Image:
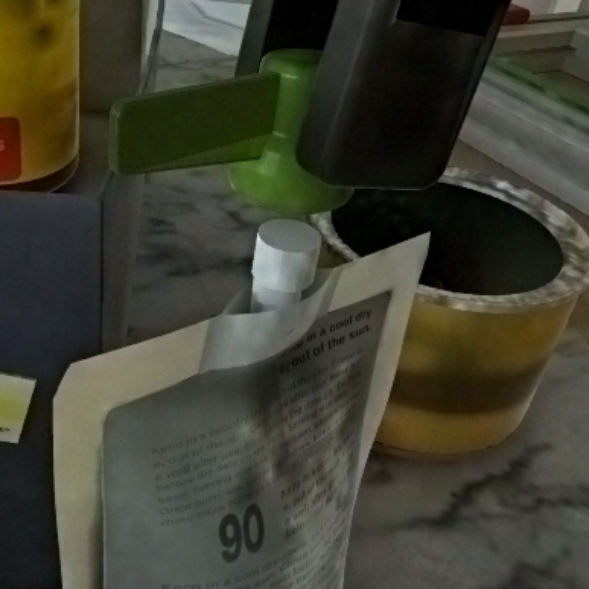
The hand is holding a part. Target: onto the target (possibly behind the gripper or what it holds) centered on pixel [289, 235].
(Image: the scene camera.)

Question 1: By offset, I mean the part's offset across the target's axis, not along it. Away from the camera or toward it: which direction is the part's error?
Toward the camera.

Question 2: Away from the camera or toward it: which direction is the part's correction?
Away from the camera.

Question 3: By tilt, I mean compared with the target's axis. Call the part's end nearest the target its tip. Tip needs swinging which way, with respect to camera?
Away from the camera.

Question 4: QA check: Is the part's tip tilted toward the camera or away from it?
The tip is tilted 5° toward the camera.
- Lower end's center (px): (288, 196)
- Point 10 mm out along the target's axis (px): (300, 177)
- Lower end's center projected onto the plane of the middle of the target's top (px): (280, 239)
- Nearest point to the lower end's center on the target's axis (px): (297, 192)
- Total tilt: 5°
